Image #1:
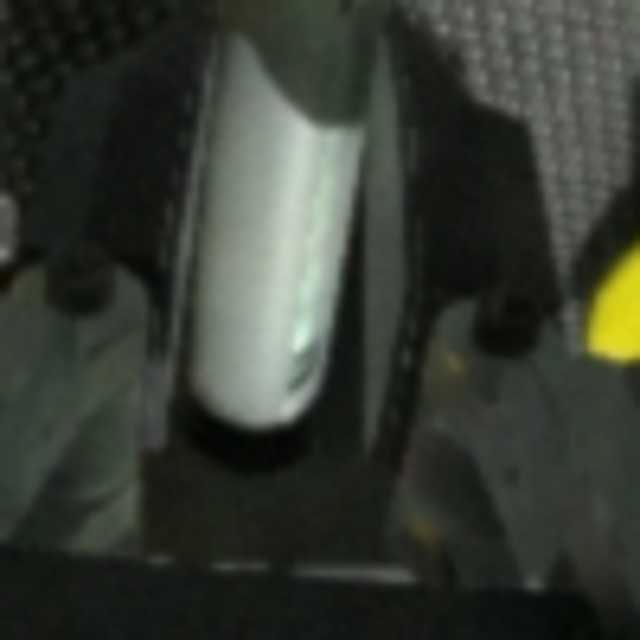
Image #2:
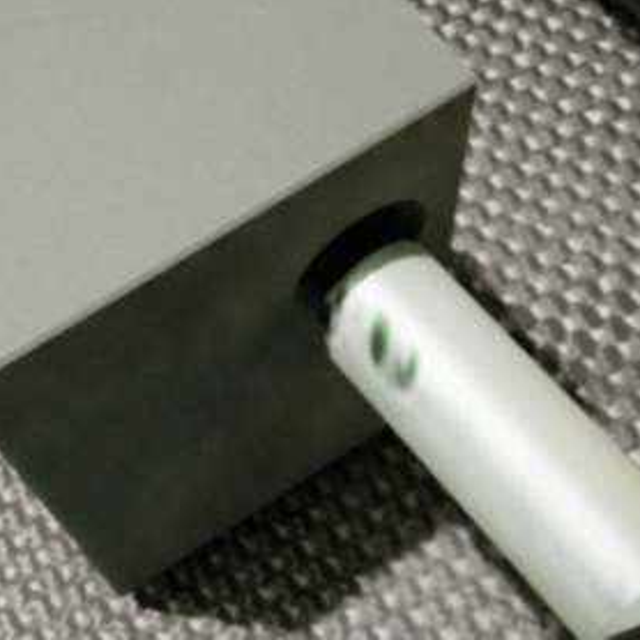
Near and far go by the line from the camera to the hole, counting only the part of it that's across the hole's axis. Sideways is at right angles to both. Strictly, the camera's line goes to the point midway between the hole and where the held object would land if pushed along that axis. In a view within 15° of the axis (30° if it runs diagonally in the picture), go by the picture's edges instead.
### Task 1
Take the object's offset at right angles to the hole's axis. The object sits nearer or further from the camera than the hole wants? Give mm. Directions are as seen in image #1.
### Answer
Further, 4.9 mm.
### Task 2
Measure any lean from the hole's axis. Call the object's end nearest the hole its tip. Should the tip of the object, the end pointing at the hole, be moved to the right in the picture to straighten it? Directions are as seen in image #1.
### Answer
No
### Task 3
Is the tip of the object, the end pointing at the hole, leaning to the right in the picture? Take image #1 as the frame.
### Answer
Yes
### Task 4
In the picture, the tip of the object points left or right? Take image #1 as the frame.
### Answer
right
